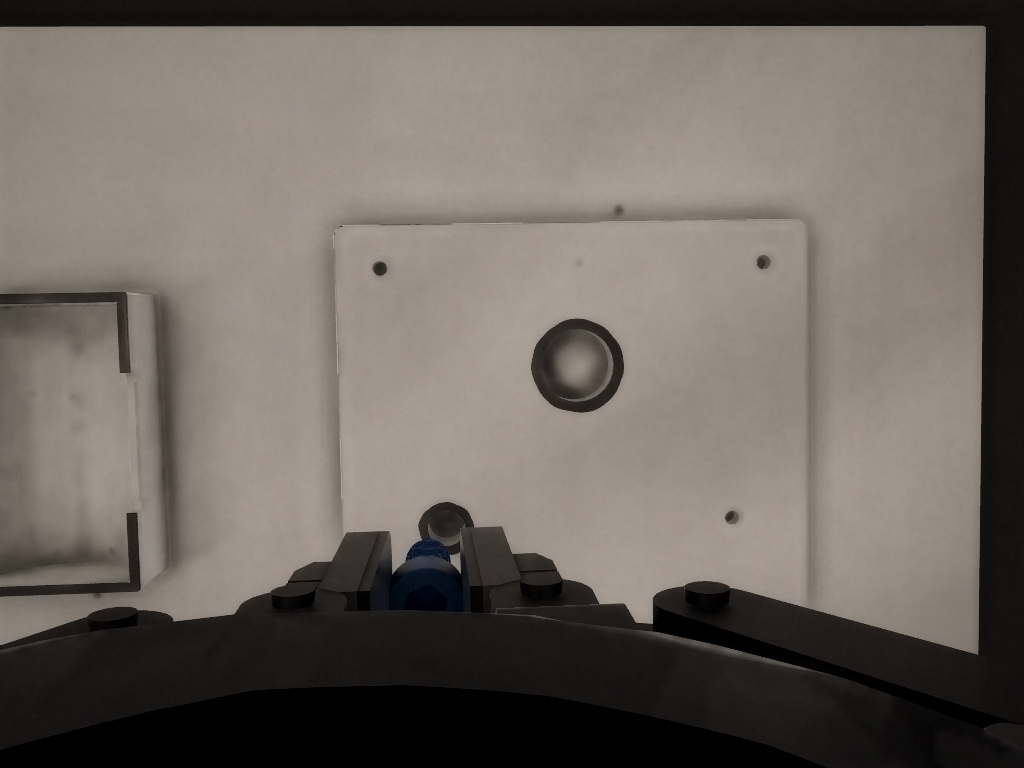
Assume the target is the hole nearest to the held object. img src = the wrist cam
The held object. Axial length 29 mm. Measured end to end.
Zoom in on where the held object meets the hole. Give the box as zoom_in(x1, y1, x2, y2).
zoom_in(340, 420, 530, 610)
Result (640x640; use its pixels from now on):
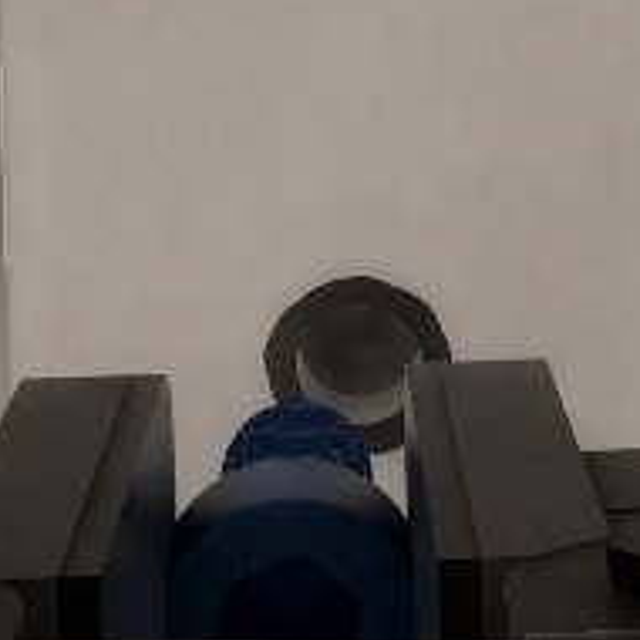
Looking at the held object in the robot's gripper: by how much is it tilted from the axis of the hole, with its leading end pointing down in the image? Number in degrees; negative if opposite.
-1
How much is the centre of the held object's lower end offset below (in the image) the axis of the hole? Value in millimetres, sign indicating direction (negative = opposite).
-5
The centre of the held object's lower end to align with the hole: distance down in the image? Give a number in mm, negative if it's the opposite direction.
+5
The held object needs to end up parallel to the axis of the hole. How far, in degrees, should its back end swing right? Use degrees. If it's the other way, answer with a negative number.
-1
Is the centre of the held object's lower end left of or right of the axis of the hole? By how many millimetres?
left, 3 mm
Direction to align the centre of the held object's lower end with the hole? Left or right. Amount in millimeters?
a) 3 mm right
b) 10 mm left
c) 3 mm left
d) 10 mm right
a
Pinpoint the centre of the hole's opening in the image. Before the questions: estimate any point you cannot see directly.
(359, 366)
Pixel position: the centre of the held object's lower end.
(297, 474)
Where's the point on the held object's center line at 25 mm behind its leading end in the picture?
(292, 612)
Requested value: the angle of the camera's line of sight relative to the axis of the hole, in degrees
12°
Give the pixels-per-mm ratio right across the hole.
14.3
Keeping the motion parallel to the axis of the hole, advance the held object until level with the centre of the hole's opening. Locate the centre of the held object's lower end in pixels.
(315, 294)
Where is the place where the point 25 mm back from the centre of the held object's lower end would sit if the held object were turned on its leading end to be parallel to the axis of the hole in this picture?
(284, 608)
